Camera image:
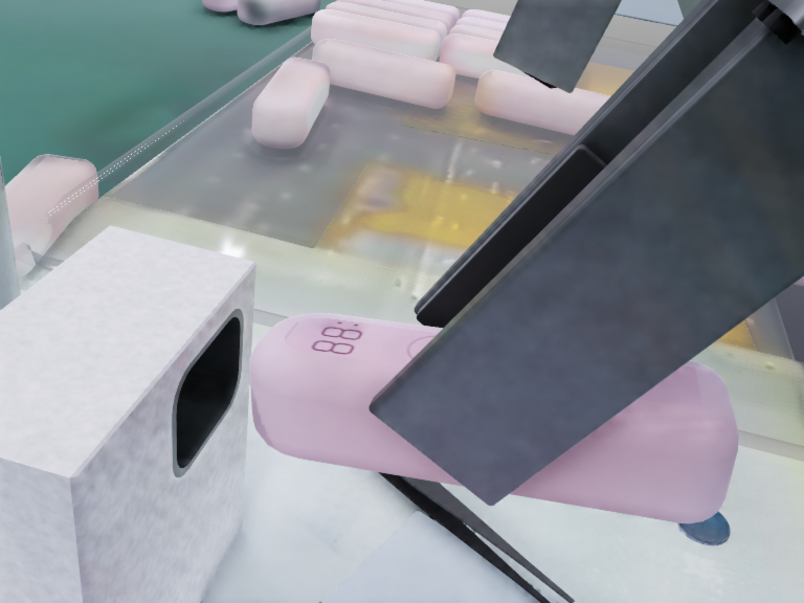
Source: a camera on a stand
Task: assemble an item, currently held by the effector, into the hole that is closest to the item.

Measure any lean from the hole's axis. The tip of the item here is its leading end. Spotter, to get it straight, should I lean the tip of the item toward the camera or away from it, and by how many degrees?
Toward the camera, 5°
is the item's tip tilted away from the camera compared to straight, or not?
yes
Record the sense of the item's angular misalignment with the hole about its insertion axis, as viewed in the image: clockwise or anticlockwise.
clockwise
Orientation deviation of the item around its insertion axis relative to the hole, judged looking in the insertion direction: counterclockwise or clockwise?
clockwise
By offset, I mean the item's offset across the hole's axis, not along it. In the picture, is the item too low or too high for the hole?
It's too high in the picture.
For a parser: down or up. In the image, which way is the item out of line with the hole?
up
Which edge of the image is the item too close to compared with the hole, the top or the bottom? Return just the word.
top
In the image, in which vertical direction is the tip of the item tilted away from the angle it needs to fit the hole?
Down
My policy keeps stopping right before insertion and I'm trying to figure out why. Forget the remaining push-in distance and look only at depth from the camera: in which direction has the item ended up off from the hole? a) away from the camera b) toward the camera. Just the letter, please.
a
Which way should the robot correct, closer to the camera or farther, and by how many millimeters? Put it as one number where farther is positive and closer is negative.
-4.2 mm
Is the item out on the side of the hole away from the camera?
Yes
